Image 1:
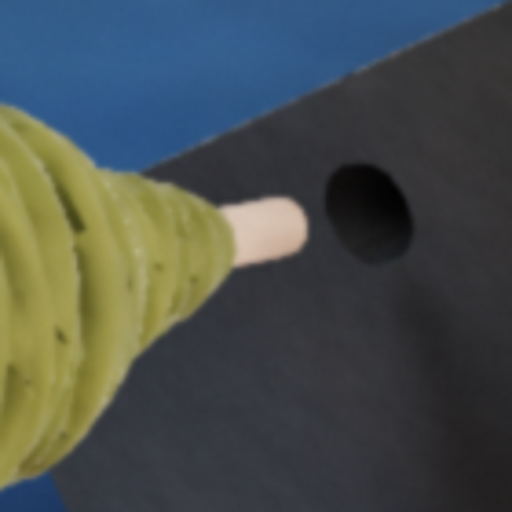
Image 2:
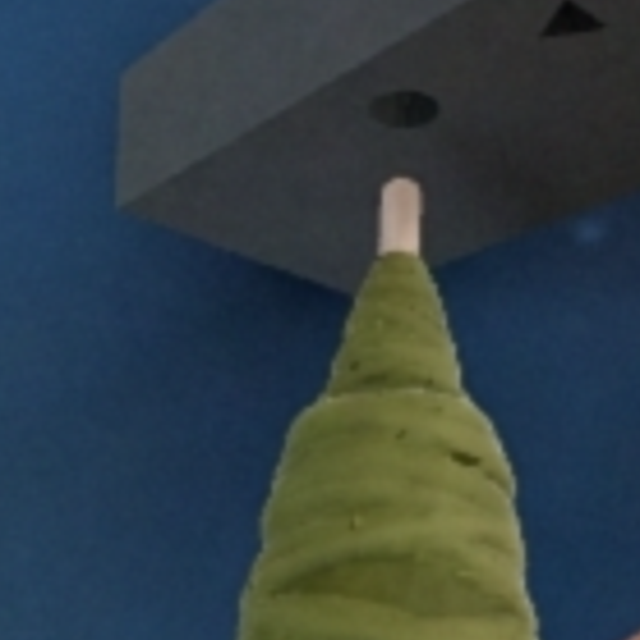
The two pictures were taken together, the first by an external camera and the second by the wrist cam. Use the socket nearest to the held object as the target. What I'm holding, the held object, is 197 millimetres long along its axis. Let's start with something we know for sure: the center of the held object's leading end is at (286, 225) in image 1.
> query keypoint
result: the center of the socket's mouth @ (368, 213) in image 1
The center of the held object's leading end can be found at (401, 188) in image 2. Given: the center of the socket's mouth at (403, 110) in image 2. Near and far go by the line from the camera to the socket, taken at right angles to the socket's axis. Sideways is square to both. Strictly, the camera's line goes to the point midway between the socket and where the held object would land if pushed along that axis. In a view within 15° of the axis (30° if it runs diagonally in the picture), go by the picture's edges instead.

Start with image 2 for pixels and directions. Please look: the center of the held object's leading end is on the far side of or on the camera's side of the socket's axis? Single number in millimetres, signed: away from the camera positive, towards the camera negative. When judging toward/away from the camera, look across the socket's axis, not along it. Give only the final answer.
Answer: -3.0
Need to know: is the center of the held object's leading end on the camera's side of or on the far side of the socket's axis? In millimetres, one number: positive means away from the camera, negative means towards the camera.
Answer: -3.0
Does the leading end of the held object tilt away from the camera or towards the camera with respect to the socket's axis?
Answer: away
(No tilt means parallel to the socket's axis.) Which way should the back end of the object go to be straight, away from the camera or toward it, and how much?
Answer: Away from the camera, 13 degrees.
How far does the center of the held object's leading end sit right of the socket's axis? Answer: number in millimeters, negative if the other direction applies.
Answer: 0.1
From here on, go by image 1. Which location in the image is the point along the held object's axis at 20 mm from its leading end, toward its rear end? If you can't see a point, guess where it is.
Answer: (117, 259)
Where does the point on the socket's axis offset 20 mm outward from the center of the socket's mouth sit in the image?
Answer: (195, 300)
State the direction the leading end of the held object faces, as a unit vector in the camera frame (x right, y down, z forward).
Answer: [0.64, -0.03, 0.77]
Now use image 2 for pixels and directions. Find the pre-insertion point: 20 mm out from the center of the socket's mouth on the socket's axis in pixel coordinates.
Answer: (396, 280)
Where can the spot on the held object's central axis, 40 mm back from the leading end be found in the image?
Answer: (389, 514)
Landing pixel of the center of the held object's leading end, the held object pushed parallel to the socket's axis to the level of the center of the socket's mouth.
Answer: (405, 96)
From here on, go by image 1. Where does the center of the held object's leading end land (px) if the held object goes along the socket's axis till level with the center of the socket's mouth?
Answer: (376, 181)
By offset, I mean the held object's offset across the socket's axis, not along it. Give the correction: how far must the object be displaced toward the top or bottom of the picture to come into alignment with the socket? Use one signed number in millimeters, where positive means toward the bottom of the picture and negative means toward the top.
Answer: +1.9 mm
